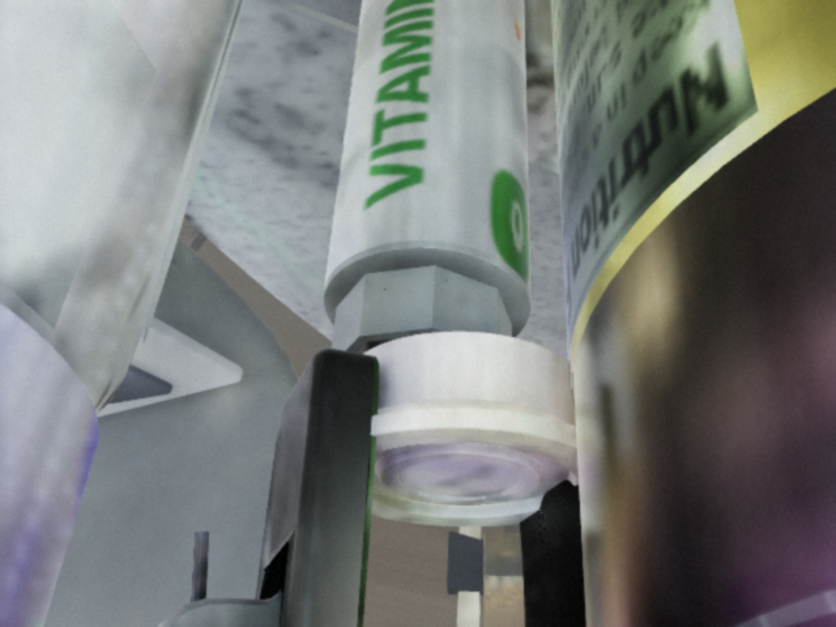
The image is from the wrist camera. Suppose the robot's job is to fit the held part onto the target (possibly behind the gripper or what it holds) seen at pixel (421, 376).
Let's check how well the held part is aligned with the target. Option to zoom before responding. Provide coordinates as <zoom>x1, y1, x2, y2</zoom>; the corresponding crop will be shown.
<zoom>310, 170, 720, 580</zoom>
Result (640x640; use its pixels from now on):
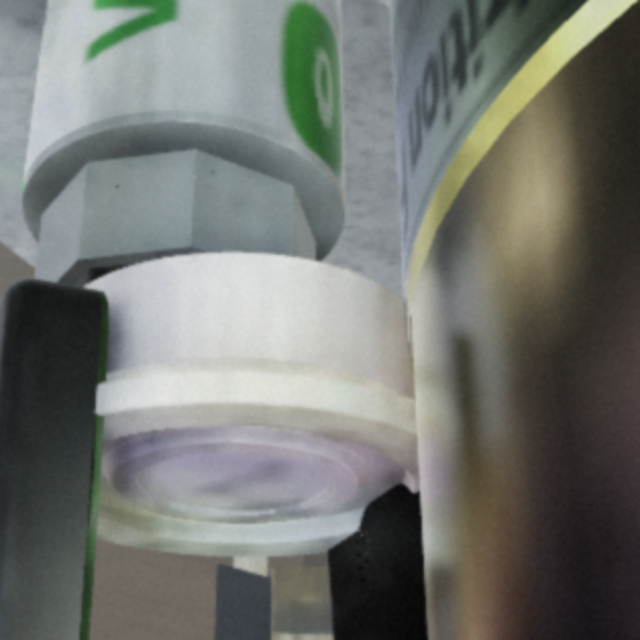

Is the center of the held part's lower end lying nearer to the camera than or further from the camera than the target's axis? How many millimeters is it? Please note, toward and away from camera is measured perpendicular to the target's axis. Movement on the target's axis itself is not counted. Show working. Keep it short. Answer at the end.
Leading end at (234, 333), target at (174, 322)
Gap along the axis ≈ 2.9 mm
Pushed straight on, it lands at (235, 302)
Its miss has a component of 23.0 px nearer to the camera
Scale that way ≈ 6.06 px/mm
Offset = 23.0 / 6.06 = 3.8 mm
Final answer: Nearer, 3.8 mm

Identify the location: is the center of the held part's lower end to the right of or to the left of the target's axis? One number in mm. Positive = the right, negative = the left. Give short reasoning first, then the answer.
Leading end at (234, 333), target at (174, 322)
Gap along the axis ≈ 2.9 mm
Pushed straight on, it lands at (235, 302)
Its miss has a component of 60.5 px to the right
Scale that way ≈ 12.25 px/mm
Offset = 60.5 / 12.25 = 4.9 mm
Final answer: 4.9

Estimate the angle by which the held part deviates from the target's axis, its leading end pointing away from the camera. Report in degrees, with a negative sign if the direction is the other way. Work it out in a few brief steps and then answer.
If it were straight, the held part would be seen about 61° from end-on
It's seen about 65° from end-on
Its tail end leans 65 - 61 = 4° further from the camera, so its leading end points nearer to the camera
Final answer: -4
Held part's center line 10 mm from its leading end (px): (234, 453)
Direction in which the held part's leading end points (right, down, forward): [0.02, -0.87, 0.50]
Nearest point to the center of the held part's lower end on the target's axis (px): (172, 353)
